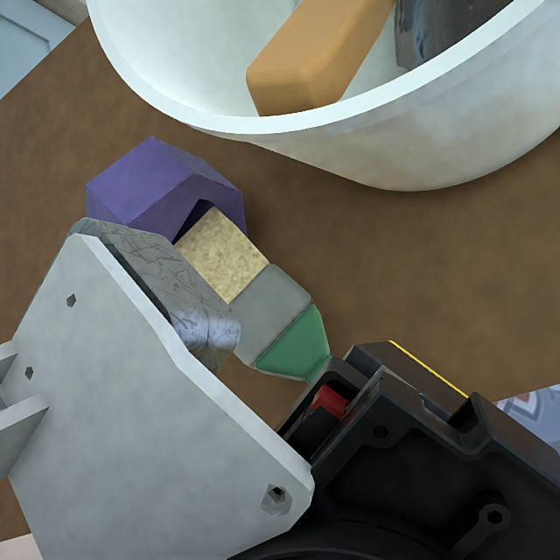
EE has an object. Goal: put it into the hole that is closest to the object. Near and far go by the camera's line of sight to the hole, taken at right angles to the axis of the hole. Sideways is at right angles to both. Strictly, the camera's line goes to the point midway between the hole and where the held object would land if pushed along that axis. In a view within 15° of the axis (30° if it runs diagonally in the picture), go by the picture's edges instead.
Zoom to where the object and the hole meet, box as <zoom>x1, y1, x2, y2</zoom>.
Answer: <zoom>100, 80, 380, 360</zoom>
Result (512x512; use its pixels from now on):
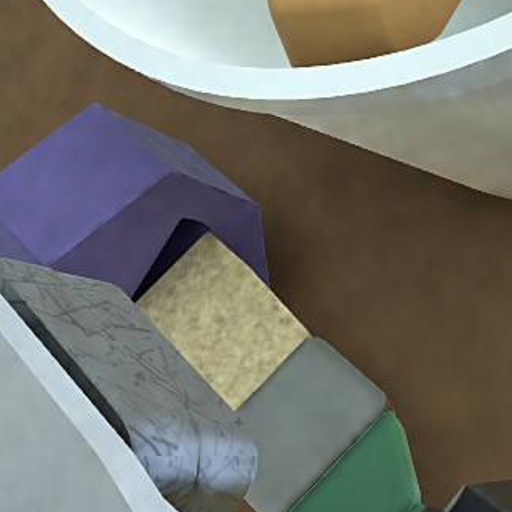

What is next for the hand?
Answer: Roll the object 21° counterclockwise, as seen from its tail end. Then push it straight in.

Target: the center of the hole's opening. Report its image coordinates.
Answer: [153, 291]

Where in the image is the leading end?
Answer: [153, 292]

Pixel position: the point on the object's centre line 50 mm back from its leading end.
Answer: [273, 406]

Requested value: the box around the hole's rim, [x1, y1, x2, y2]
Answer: [94, 215, 213, 361]

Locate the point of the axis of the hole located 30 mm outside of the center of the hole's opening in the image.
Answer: [221, 359]

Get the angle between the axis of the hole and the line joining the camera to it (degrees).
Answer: 52°

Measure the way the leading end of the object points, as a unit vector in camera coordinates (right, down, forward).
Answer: [-0.67, -0.59, 0.45]

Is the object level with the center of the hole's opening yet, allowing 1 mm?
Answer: yes

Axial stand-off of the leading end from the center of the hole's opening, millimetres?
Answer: 1 mm

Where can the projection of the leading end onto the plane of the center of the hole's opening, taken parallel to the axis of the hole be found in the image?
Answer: [152, 291]

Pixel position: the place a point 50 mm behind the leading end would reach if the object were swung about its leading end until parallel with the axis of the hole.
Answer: [271, 408]
